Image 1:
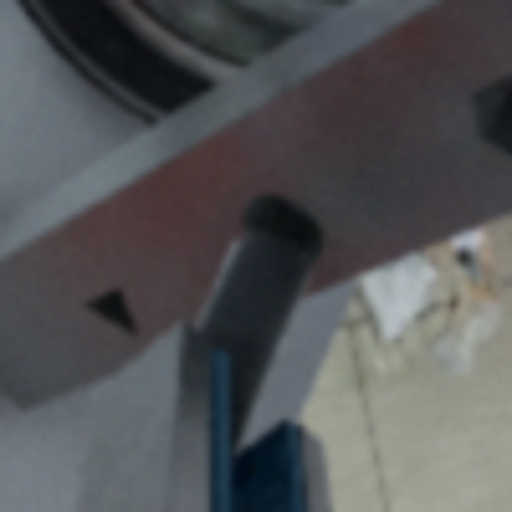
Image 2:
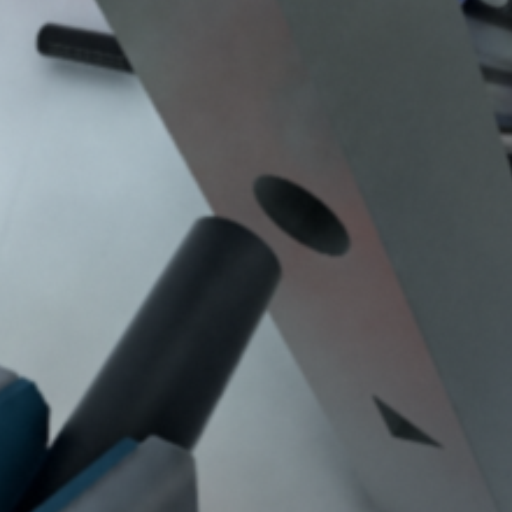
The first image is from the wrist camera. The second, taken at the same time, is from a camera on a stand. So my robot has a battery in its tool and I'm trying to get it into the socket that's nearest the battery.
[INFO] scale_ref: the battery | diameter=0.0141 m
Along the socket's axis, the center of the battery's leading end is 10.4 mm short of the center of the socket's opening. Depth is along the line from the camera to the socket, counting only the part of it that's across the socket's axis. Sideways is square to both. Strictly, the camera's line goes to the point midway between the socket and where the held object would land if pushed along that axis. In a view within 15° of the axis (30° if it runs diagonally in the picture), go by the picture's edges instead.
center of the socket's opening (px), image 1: (282, 231)
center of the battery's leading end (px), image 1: (274, 254)
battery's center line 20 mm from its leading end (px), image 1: (235, 343)
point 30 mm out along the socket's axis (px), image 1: (201, 342)
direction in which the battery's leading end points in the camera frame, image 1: [0.35, -0.69, 0.63]
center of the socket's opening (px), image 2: (300, 215)
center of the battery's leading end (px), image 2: (241, 242)
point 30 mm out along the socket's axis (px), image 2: (176, 392)
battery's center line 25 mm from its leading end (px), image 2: (146, 407)
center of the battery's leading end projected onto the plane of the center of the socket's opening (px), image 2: (282, 186)
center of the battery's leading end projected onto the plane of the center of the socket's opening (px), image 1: (301, 217)
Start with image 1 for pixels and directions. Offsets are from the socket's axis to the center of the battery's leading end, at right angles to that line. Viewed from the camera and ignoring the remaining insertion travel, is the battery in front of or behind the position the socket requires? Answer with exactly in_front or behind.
in_front
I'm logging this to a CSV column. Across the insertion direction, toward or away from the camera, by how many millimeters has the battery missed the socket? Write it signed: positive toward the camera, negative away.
6
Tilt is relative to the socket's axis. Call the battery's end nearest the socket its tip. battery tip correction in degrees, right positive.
9
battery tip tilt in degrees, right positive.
-9
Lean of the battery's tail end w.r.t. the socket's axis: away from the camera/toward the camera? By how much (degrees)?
away, 1 degree
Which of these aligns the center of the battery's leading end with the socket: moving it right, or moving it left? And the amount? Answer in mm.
left, 1 mm
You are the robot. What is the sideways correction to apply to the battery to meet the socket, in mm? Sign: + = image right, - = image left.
-1 mm
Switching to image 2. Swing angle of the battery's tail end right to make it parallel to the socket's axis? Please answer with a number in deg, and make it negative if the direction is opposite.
-5
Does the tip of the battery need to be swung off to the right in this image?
Yes.
